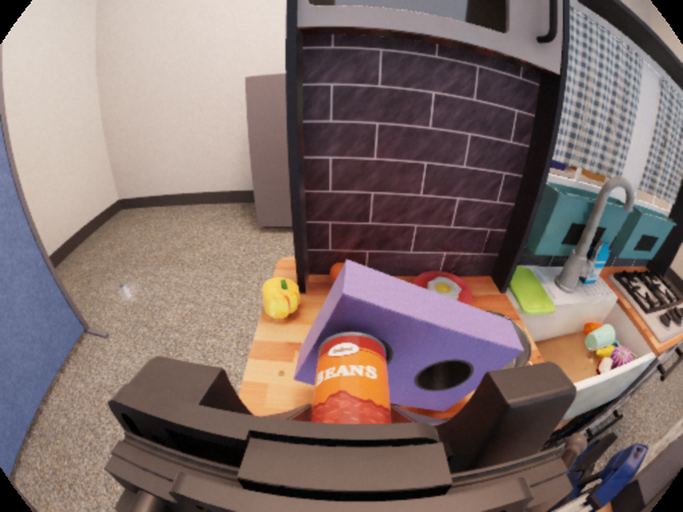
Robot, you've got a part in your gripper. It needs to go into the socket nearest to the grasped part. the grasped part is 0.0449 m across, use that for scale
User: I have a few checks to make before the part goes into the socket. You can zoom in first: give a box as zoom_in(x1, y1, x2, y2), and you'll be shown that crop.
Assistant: zoom_in(260, 220, 480, 440)
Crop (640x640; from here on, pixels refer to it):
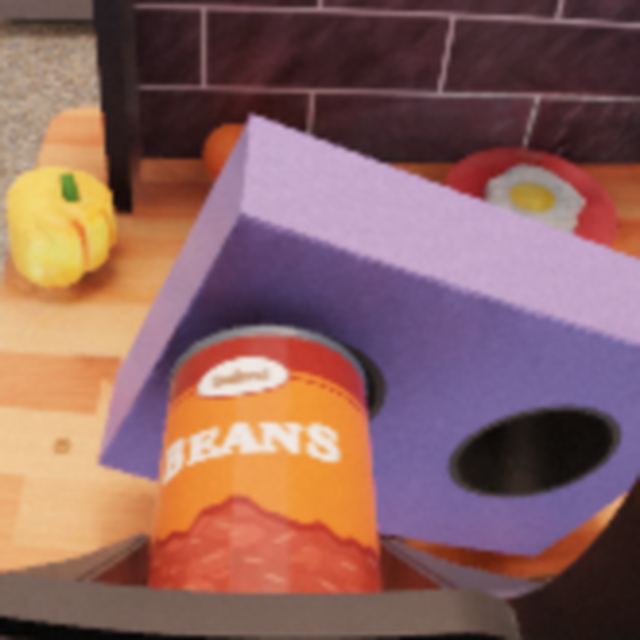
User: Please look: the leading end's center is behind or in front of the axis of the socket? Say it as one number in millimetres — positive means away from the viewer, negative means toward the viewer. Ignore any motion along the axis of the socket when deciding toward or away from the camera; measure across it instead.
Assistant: -15.3
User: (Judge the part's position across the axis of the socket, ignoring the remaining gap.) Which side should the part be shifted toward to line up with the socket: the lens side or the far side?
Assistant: the far side
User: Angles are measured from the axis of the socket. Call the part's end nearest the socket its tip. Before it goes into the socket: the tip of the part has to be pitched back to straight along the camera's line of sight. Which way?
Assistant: Toward the lens
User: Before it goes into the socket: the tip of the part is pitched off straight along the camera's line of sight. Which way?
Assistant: Away from the lens
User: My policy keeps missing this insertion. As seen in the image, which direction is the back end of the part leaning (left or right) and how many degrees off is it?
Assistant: Right, 2 degrees
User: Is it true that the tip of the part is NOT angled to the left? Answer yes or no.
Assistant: no
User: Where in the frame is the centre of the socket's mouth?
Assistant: [283, 395]
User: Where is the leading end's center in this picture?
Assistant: [267, 390]
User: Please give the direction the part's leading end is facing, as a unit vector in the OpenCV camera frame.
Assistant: [0.04, -0.50, 0.86]
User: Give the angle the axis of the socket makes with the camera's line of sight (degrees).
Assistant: 55°
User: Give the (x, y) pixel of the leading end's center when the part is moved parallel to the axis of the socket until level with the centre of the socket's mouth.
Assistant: [269, 357]
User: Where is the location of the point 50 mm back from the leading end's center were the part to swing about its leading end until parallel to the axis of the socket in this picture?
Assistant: [254, 592]
